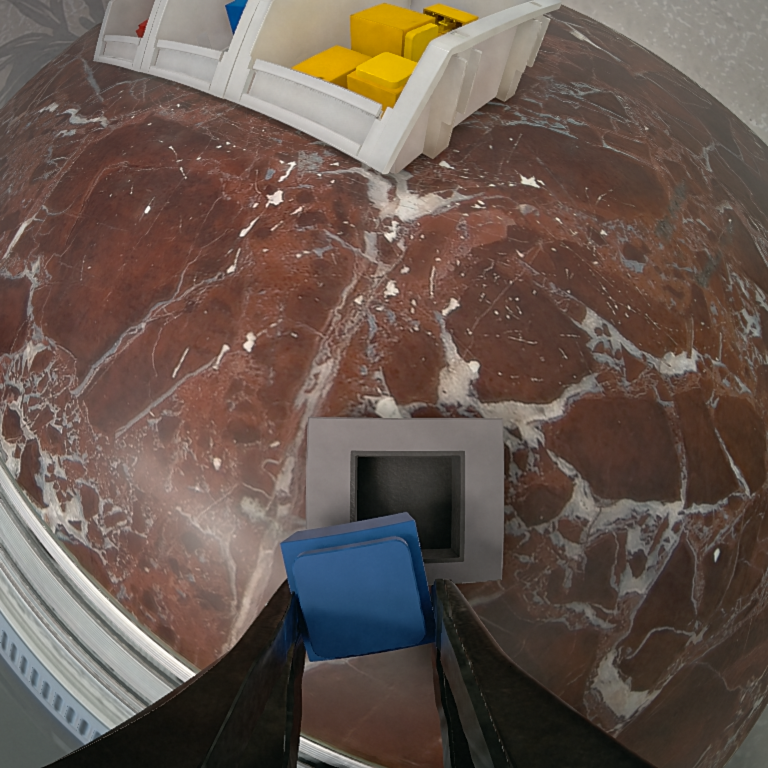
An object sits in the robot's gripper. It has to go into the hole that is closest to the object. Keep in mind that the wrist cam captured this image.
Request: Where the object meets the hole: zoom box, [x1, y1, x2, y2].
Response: [170, 388, 550, 768]
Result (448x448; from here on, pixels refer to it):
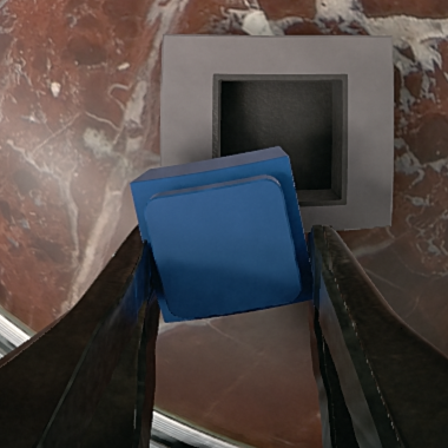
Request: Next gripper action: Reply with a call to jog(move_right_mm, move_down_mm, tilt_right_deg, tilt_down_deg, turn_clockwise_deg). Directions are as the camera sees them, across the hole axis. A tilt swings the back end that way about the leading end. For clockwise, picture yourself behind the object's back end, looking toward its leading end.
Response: jog(13.9, -18.3, 0, 1, 12)
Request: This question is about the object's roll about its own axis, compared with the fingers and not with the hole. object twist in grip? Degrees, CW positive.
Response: -12°
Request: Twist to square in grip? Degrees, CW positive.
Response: +12°
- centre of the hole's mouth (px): (280, 142)
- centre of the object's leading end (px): (226, 221)
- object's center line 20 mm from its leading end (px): (223, 247)
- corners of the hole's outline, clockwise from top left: (218, 79), (342, 79), (341, 199), (217, 201)
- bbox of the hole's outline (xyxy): [217, 79, 342, 201]
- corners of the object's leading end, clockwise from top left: (148, 169), (279, 145), (304, 267), (176, 289)
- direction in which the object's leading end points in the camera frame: [-0.03, 0.24, 0.97]
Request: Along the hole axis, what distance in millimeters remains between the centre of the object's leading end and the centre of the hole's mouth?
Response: Unclear from nearly end-on: roughly 10 to 23 mm. A look from the side would settle it.
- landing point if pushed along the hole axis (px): (228, 208)
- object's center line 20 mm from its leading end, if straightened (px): (223, 249)
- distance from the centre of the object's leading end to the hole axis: 23.0 mm
